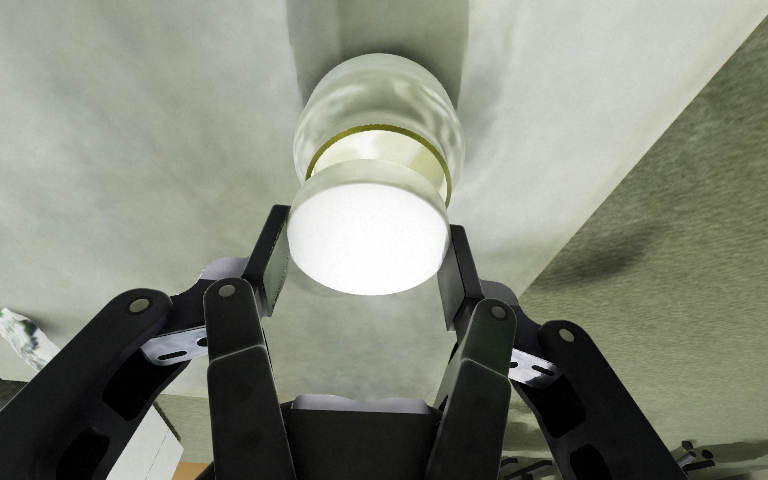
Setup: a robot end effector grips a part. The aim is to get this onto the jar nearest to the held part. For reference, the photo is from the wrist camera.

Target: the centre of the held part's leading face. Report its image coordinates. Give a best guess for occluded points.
(369, 226)
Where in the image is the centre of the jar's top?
(378, 197)
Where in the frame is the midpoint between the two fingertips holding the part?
(369, 226)
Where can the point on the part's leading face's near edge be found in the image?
(371, 158)
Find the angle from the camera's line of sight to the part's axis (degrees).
43
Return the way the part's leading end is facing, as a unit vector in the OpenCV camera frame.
[0.01, -0.72, 0.70]
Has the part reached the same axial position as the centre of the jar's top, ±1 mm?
no
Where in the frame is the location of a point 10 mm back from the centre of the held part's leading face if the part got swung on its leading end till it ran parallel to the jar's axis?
(368, 243)
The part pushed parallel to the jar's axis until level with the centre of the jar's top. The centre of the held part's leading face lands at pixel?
(370, 218)
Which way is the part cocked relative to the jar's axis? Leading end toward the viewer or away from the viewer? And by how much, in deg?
4° toward
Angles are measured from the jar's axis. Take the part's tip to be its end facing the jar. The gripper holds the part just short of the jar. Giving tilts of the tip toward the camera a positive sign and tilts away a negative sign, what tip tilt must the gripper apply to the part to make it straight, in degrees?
-4°
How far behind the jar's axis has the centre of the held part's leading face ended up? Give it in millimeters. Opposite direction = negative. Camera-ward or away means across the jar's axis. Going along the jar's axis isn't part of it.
10.9
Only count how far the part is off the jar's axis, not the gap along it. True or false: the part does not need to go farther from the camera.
True
